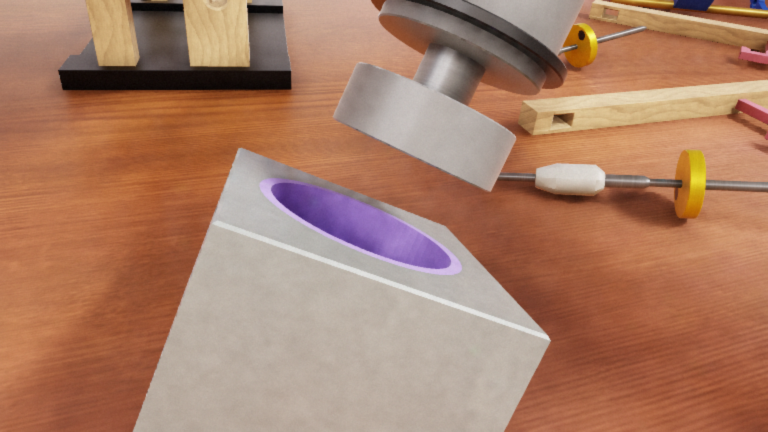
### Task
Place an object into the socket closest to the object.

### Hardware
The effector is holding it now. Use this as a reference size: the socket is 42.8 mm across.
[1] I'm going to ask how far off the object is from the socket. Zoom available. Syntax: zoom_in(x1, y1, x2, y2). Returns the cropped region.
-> zoom_in(140, 0, 570, 430)
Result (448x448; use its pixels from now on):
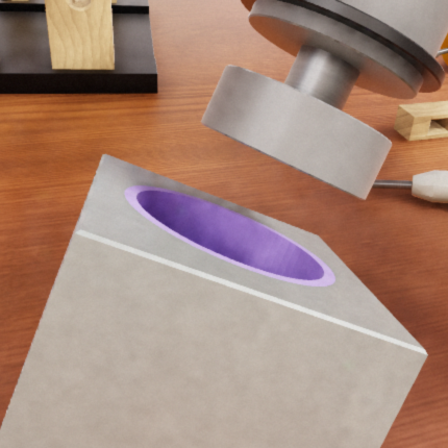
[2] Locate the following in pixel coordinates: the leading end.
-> (282, 162)
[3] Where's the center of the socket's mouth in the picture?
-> (232, 232)
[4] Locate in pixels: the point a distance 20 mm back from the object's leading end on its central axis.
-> (325, 71)
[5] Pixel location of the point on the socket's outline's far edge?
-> (240, 216)
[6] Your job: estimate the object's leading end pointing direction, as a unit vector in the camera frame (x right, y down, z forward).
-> [-0.43, 0.90, 0.12]
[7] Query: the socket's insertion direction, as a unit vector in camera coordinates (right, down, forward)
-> [-0.39, 0.90, 0.19]
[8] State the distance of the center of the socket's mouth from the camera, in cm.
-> 13.3 cm
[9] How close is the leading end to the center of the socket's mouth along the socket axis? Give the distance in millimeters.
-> 18.1 mm
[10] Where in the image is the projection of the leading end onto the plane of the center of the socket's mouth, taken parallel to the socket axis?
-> (247, 240)
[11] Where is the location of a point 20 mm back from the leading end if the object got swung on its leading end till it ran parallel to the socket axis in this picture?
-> (322, 69)
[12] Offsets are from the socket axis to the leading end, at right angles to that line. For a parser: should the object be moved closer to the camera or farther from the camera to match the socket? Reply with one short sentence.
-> It should be moved farther from the camera.
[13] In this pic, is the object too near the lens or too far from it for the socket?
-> Too near
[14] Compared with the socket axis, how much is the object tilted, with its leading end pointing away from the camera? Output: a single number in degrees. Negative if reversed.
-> -4
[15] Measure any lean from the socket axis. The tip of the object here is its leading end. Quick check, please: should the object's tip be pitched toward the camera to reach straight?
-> No
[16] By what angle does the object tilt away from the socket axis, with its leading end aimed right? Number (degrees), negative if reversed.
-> -2
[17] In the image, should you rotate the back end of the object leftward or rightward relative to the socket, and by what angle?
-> Leftward, 2°
